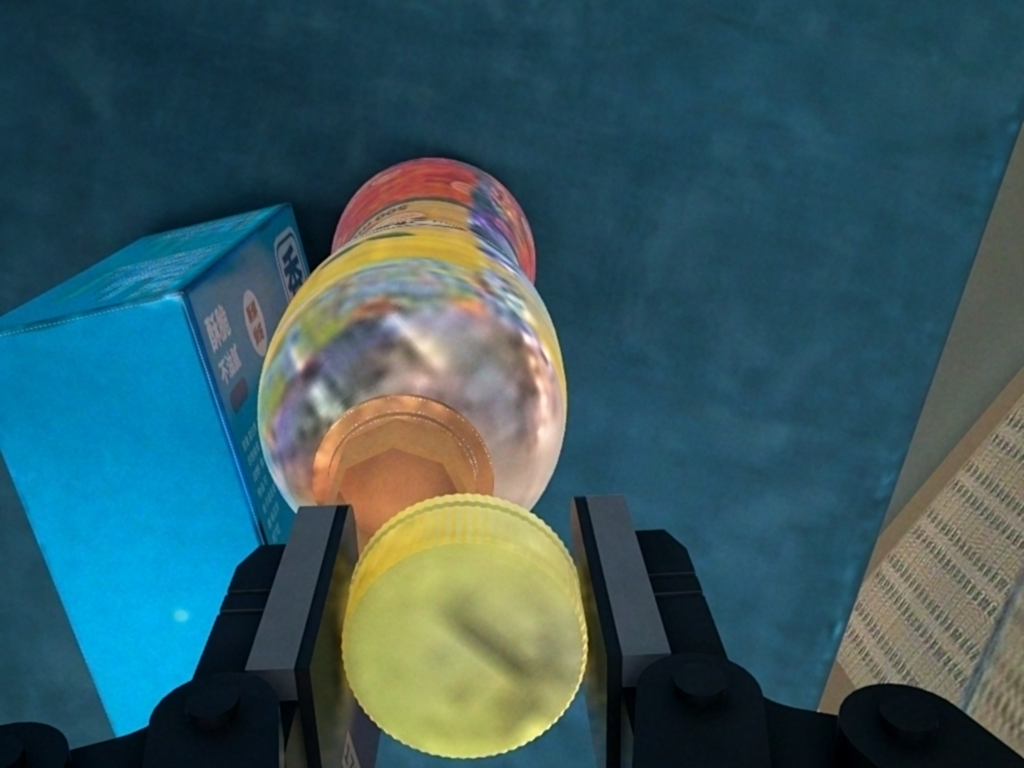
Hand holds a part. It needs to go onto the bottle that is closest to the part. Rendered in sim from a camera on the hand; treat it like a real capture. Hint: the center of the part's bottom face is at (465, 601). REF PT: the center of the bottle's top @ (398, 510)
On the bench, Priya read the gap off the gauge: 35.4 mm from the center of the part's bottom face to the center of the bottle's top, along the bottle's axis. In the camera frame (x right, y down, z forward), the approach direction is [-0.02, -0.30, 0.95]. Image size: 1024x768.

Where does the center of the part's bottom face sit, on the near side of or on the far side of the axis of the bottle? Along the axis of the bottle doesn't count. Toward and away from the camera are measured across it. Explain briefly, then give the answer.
Leading end at (465, 601), bottle at (398, 510)
Gap along the axis ≈ 35.4 mm
Pushed straight on, it lands at (470, 493)
Its miss has a component of 25.1 px to the near side
Scale that way ≈ 5.61 px/mm
Offset = 25.1 / 5.61 = 4.5 mm
So: near side
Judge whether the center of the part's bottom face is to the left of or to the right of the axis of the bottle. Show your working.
Leading end at (465, 601), bottle at (398, 510)
Gap along the axis ≈ 35.4 mm
Pushed straight on, it lands at (470, 493)
Its miss has a component of 69.7 px right
Scale that way ≈ 6.11 px/mm
Offset = 69.7 / 6.11 = 11.4 mm
So: right
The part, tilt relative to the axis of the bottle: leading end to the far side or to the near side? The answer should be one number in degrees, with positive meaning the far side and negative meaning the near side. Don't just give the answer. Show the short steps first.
If it were straight, the part would be seen about 29° from end-on
It's seen about 26° from end-on
Its rear end leans 29 - 26 = 3° to the near side, so its leading end points to the far side
So: +3
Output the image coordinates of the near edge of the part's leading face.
(480, 493)
